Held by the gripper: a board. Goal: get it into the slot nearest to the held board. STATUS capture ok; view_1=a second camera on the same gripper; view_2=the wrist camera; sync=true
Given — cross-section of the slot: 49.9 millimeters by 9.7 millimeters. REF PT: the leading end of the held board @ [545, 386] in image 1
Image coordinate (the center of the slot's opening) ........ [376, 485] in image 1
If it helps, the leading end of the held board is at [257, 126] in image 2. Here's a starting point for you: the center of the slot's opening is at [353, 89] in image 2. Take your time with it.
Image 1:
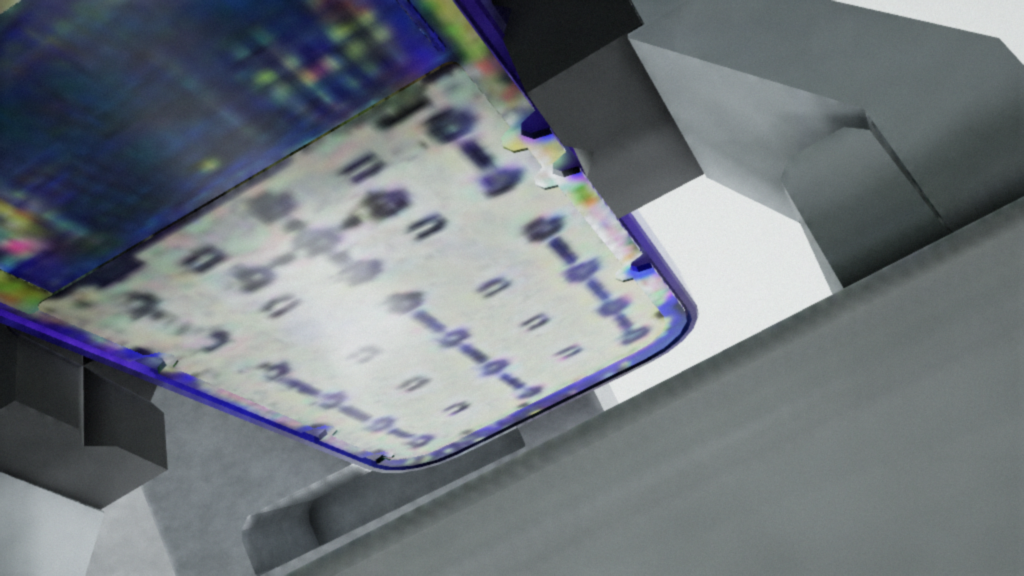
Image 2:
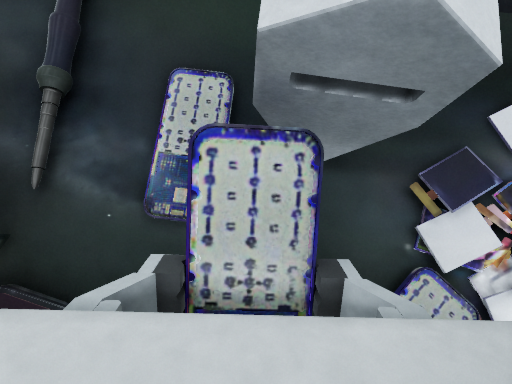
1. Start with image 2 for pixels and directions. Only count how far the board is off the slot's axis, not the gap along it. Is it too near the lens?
Yes
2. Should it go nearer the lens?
No
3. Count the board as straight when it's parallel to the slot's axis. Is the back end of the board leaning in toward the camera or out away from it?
away
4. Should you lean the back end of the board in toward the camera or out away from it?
toward
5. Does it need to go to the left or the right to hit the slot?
right
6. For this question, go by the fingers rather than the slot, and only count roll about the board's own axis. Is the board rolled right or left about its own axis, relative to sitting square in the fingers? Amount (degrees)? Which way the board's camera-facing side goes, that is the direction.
1 deg right
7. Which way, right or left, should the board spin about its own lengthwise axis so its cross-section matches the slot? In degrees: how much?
1 deg left
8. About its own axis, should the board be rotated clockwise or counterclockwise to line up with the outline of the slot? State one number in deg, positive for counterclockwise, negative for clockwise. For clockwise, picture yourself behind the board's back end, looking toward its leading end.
1
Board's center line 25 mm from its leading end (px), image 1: [466, 327]
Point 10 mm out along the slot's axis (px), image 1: [355, 490]
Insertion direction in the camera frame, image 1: [0.19, 0.11, 0.98]
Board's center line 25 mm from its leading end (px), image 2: [254, 193]
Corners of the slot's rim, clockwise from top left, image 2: [291, 72], [425, 90], [410, 104], [287, 87]
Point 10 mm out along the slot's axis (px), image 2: [352, 112]
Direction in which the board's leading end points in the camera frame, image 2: [0.05, -0.99, -0.12]
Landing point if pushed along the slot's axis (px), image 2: [263, 77]
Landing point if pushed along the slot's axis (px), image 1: [566, 388]
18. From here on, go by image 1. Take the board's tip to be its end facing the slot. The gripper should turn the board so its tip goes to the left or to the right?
So the tip goes to the left.
